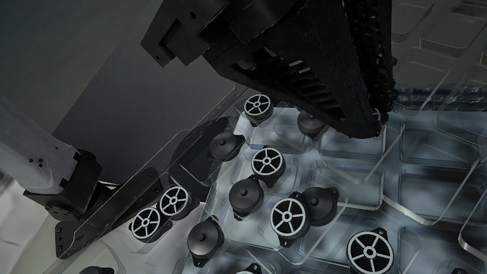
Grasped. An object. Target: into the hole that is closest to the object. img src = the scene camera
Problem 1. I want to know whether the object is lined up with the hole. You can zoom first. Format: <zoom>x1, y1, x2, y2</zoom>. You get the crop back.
<zoom>290, 60, 470, 240</zoom>
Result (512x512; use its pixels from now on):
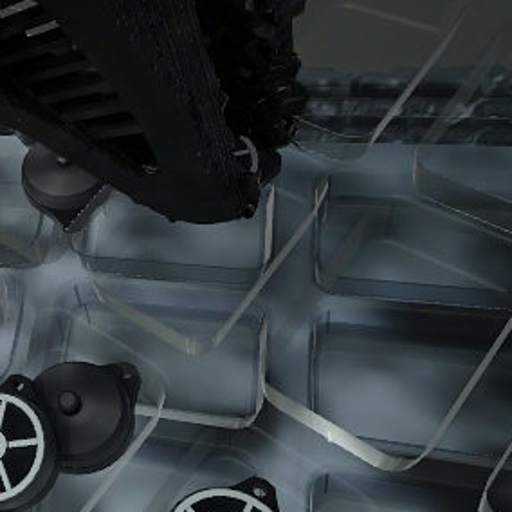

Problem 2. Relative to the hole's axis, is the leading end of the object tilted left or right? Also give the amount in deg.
2 degrees left

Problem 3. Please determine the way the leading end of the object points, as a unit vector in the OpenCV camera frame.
[0.26, 0.55, 0.79]

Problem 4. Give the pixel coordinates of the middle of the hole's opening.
(205, 222)

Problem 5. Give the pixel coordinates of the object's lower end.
(202, 181)

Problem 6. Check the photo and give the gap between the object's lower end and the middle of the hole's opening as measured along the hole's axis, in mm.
1.2

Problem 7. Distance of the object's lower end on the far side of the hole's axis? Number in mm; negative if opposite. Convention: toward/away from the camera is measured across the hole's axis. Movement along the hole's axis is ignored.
+8.3

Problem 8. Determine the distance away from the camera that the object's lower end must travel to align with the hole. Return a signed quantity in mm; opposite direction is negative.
-8.3

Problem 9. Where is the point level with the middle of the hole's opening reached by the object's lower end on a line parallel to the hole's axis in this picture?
(202, 184)

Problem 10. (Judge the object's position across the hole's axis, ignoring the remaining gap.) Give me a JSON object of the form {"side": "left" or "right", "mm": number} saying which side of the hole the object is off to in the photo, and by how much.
{"side": "left", "mm": 0.7}
